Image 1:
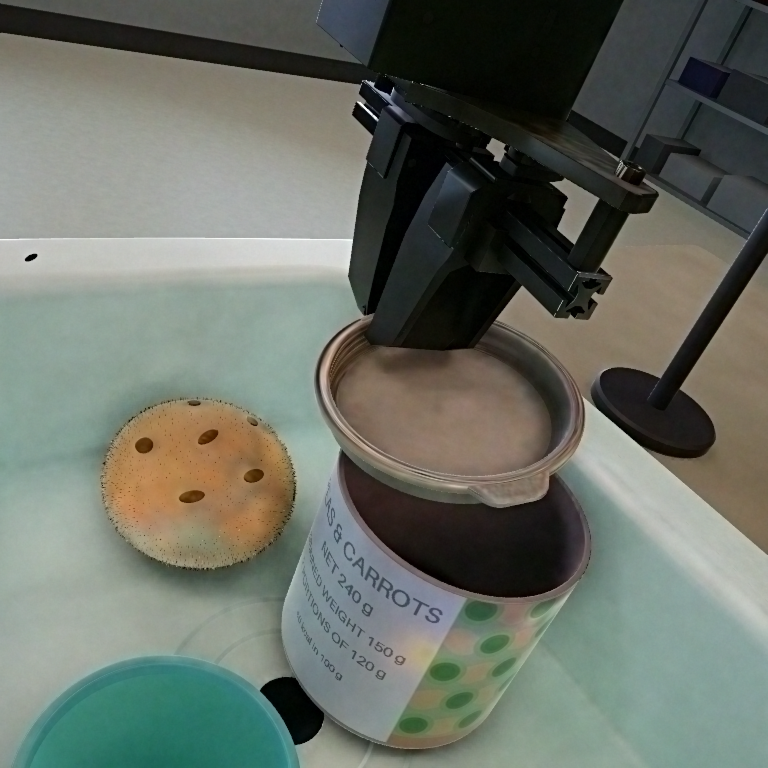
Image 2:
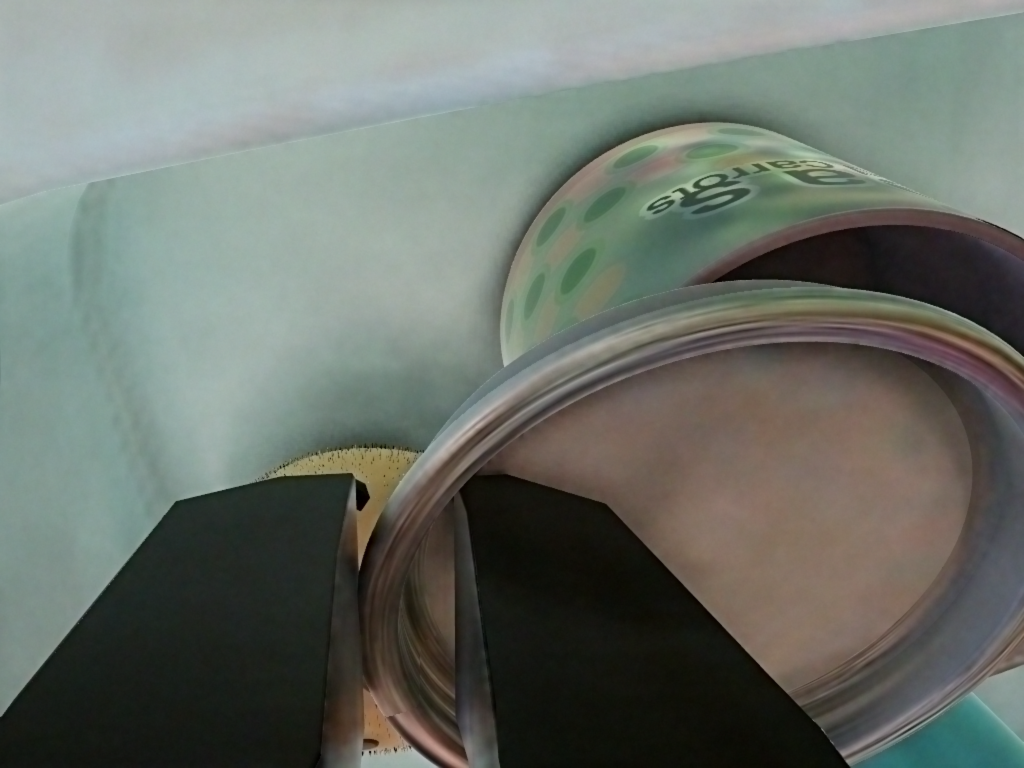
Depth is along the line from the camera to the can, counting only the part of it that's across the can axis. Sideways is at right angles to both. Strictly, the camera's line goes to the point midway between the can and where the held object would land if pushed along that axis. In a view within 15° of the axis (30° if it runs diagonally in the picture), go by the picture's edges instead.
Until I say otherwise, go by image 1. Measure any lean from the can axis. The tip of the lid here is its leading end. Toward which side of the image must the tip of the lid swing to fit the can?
Left
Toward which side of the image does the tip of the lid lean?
Right
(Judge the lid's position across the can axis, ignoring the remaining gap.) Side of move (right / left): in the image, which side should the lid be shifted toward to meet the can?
Right
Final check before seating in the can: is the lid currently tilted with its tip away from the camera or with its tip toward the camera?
It is tilted with its tip 9° away from the camera.
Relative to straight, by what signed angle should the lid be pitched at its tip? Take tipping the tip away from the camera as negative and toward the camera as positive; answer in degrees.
+9°
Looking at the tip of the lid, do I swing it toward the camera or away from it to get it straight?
Toward
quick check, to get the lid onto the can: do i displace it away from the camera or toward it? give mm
toward the camera, 14 mm
